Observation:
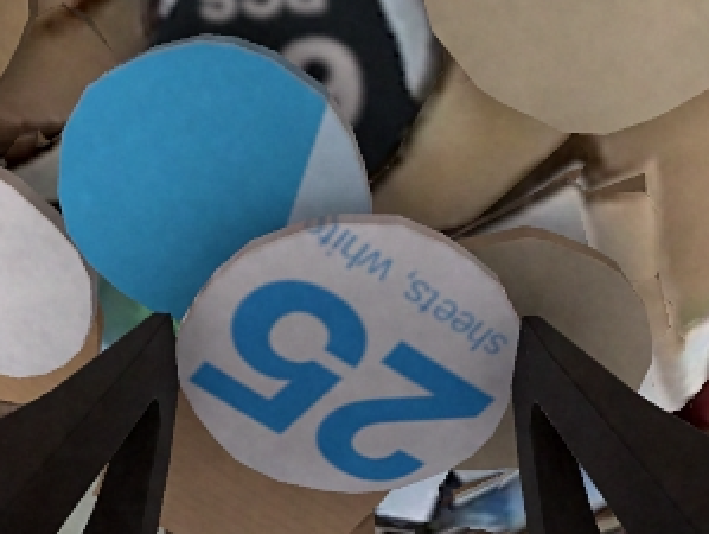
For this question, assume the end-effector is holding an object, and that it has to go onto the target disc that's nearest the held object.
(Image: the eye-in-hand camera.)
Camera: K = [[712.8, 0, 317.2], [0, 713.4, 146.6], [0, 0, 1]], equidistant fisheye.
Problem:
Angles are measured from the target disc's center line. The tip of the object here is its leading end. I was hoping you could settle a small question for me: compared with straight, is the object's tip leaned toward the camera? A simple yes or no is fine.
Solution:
No
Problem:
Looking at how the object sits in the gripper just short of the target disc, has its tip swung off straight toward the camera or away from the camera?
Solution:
Its tip has swung 5° away from the camera.
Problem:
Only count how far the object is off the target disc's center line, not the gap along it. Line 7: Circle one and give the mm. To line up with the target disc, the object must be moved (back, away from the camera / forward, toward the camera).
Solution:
Back, away from the camera, 7 mm
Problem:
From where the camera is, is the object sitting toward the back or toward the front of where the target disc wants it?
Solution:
front
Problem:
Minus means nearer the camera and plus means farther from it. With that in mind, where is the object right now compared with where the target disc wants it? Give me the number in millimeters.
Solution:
-7 mm
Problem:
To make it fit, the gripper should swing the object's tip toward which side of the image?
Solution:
Right
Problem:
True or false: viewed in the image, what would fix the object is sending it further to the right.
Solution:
True
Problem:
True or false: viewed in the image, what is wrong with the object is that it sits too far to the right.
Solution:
False
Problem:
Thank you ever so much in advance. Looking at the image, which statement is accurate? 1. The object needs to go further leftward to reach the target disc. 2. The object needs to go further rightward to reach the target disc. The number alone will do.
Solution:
2
